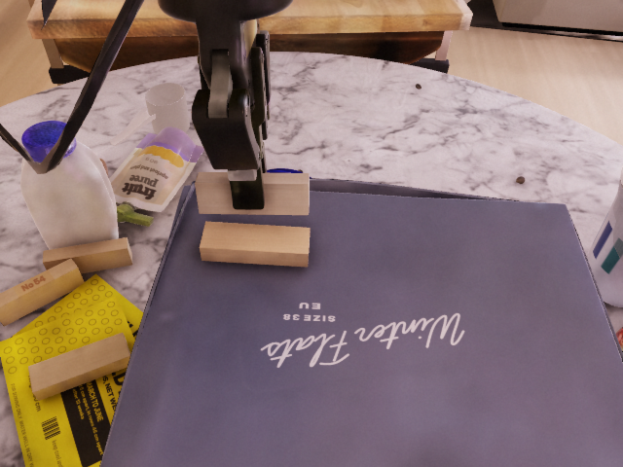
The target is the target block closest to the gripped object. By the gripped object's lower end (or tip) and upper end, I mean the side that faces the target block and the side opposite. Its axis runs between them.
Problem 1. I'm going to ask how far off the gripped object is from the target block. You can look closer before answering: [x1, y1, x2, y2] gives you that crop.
[130, 80, 350, 300]
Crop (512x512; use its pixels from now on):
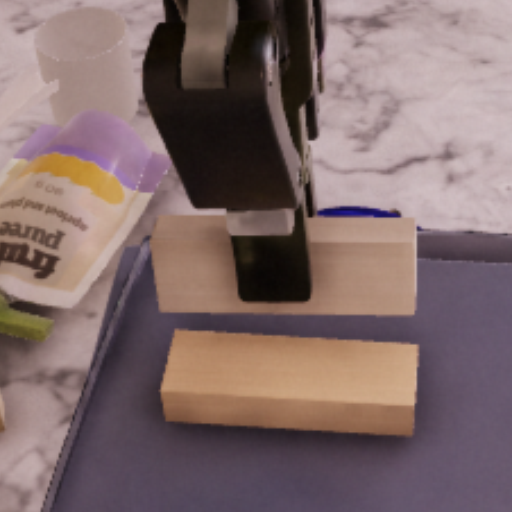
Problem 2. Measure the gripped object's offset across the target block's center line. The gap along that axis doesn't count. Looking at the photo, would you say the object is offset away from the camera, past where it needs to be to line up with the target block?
Yes
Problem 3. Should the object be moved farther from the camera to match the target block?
No
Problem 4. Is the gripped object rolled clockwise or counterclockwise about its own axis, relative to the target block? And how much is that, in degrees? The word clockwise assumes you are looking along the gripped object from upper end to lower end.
counterclockwise, 1.0°
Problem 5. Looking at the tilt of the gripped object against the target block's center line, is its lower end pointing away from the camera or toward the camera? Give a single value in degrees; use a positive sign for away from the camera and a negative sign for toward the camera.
-11.7
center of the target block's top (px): [291, 366]
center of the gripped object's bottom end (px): [289, 300]
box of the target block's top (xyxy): [158, 327, 418, 407]
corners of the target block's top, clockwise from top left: [173, 327], [418, 342], [414, 407], [158, 391]
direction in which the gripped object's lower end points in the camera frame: [0.00, 0.80, 0.60]
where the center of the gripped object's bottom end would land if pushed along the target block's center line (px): [291, 336]
